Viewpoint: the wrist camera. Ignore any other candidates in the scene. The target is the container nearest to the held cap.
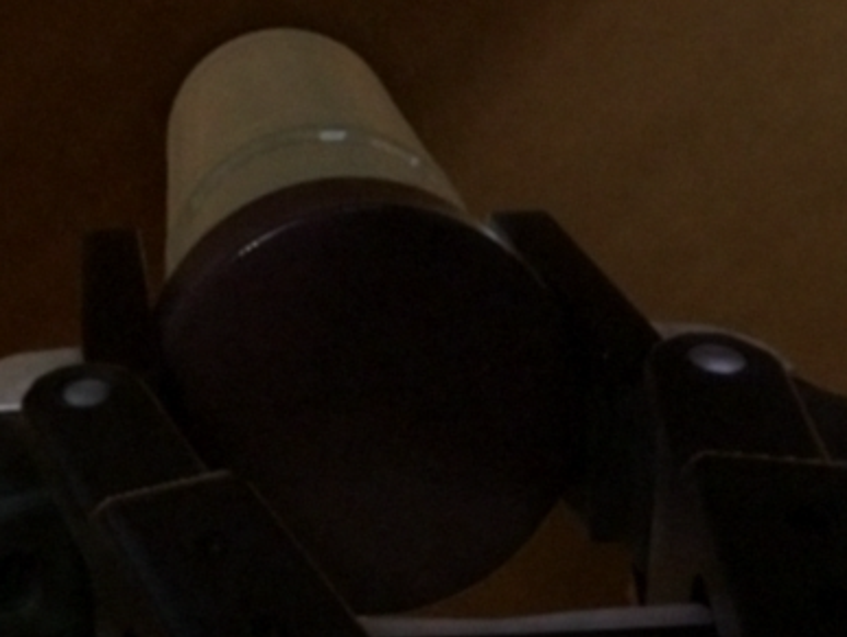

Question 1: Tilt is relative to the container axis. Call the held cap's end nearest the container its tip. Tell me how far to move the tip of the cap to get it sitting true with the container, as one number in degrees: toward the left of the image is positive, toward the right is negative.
-5°
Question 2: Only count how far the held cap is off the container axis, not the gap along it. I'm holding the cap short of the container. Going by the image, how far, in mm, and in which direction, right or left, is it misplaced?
0.7 mm, left
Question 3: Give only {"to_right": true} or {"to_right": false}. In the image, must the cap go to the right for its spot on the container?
{"to_right": true}
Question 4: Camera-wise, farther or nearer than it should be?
Nearer
